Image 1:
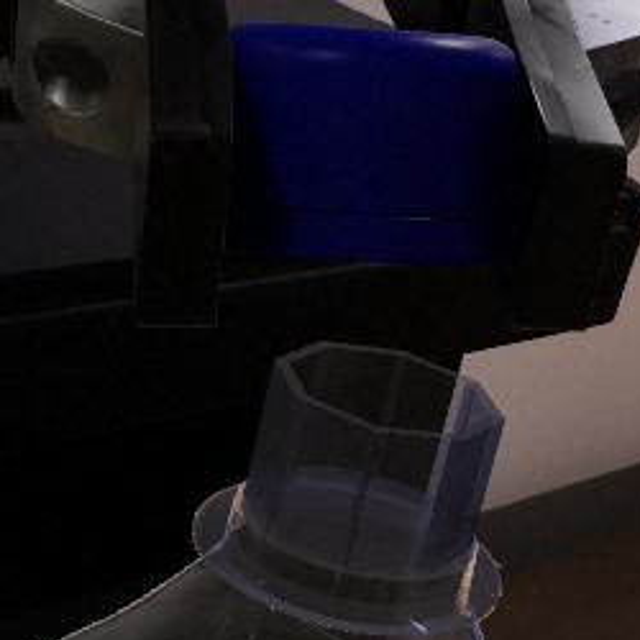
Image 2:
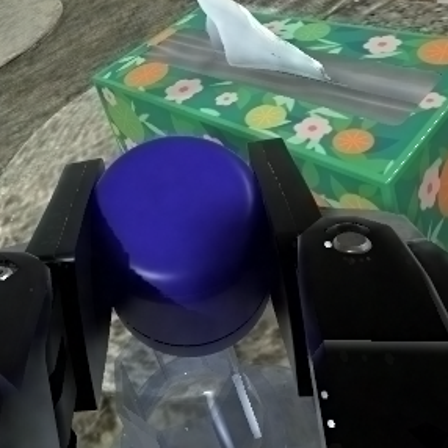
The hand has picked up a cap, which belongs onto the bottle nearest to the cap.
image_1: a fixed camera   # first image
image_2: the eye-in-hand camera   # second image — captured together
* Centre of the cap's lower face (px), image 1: [360, 248]
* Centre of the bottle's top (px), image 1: [390, 388]
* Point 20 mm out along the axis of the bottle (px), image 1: [437, 204]
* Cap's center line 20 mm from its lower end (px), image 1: [370, 36]
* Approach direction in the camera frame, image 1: [-0.27, 0.90, 0.34]
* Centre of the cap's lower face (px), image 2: [187, 267]
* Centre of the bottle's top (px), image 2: [173, 367]
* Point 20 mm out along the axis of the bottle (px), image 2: [139, 286]
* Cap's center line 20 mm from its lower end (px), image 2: [173, 199]
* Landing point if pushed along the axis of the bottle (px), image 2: [211, 330]
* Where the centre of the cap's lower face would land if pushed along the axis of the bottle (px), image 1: [323, 399]
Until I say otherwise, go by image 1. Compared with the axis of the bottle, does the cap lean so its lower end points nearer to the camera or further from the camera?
Nearer
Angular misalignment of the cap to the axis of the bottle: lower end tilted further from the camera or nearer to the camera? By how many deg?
Nearer, 12°
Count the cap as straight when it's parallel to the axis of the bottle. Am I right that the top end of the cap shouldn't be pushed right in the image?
No
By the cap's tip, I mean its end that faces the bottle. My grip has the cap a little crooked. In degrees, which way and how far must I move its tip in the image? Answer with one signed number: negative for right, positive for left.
11°
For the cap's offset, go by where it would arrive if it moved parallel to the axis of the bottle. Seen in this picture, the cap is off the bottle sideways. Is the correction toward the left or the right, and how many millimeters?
Toward the right, 6.2 mm
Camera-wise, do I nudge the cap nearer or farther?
farther
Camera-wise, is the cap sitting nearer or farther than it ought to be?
nearer
